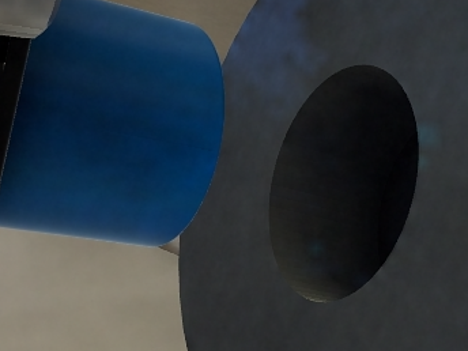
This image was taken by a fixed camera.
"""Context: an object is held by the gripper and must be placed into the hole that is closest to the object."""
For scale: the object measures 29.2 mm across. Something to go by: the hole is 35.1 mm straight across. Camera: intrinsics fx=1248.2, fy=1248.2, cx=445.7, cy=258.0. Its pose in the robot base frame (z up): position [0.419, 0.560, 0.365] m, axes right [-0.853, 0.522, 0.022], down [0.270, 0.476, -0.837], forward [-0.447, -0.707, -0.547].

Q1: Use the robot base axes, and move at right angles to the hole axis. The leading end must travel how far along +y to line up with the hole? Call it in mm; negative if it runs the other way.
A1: -1

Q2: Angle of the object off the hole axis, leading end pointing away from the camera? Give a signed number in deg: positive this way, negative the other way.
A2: -2

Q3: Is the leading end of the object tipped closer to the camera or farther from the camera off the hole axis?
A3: closer

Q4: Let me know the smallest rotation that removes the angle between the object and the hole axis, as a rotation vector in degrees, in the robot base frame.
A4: [0, -4, 0]

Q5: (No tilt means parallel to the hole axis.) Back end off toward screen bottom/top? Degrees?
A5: Toward screen bottom, 4°

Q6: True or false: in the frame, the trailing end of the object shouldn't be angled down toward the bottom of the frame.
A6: True

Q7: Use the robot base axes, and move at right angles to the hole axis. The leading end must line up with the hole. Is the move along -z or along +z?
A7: -z

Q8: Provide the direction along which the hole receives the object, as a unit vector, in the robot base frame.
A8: [-0.87, 0.00, -0.49]

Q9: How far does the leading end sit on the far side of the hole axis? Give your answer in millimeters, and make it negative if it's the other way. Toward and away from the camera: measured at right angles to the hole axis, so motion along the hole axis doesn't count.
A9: -1

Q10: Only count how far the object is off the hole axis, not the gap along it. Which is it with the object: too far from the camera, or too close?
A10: Too close to the camera, 1 mm.

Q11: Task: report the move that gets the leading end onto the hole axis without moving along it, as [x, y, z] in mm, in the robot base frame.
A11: [0.4, -1.3, -0.6]
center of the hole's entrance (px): (338, 182)
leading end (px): (169, 135)
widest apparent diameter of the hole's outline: 242 px
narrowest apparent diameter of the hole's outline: 141 px
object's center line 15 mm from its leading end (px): (57, 113)
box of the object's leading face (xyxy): [118, 23, 227, 247]
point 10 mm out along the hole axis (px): (282, 167)
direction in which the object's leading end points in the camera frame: [0.77, 0.12, 0.63]
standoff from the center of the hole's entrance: 29 mm
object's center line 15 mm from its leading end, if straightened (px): (59, 106)
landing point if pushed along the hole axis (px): (344, 182)
